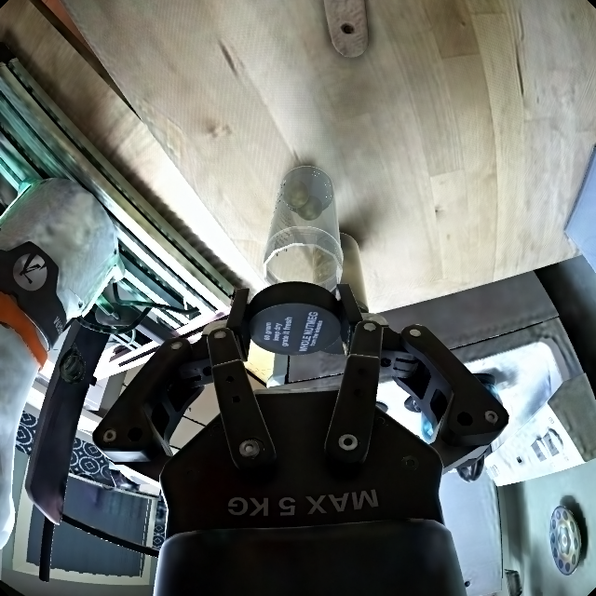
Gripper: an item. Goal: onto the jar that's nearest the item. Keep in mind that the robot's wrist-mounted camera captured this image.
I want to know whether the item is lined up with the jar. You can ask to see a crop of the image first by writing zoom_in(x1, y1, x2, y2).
zoom_in(220, 210, 390, 380)
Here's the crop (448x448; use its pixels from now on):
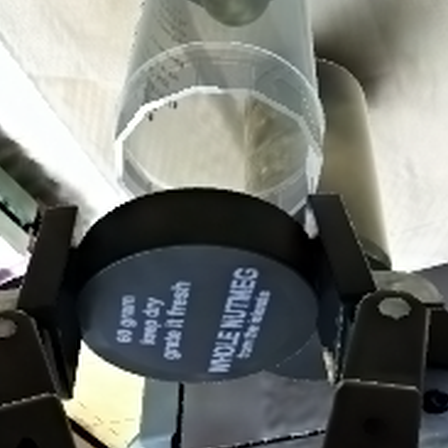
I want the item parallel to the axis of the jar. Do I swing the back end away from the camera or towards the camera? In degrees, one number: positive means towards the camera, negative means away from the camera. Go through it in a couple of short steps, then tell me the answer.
If it were straight, the item would be seen about 52° from end-on
It's seen about 53° from end-on
Its back end leans 53 - 52 = 1° away from the camera, so its leading end points towards the camera
Answer: 1
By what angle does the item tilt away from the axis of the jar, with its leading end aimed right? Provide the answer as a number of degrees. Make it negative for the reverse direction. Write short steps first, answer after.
Leading end at [196, 270]
10 mm back along its center line: [197, 309]
If it were straight, that would be at [194, 309]
The difference has a component of 3.2 px right
At about 4.97 px/mm, that's 3.2 / 4.97 = 0.6 mm
Its back end leans asin(0.6 / 10) = 3° that way, so its leading end points left
Answer: -3
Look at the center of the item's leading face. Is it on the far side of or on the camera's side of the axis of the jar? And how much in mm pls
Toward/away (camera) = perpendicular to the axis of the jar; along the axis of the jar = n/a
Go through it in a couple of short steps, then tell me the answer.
Leading end at [196, 270], jar at [218, 169]
Gap along the axis ≈ 16.4 mm
Pushed straight on, it lands at [199, 211]
Its miss has a component of 43.6 px away from the camera
Scale that way ≈ 3.23 px/mm
Offset = 43.6 / 3.23 = 13.5 mm
Answer: 13.5 mm to the far side
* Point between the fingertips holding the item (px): [193, 232]
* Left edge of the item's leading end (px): [75, 270]
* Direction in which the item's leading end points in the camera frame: [-0.03, -0.76, 0.65]
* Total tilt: 4°
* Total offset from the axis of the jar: 14.0 mm
